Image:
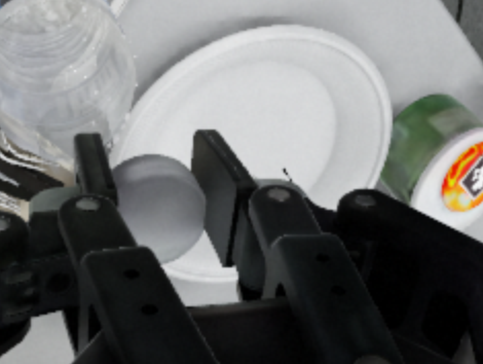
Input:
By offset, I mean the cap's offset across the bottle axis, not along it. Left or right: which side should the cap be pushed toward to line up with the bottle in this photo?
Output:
left
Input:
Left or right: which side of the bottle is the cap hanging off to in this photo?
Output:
right
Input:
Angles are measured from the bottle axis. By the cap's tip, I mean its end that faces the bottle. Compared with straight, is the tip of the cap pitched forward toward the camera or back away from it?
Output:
The tip is pitched back away from the camera.
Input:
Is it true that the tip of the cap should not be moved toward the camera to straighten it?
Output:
No
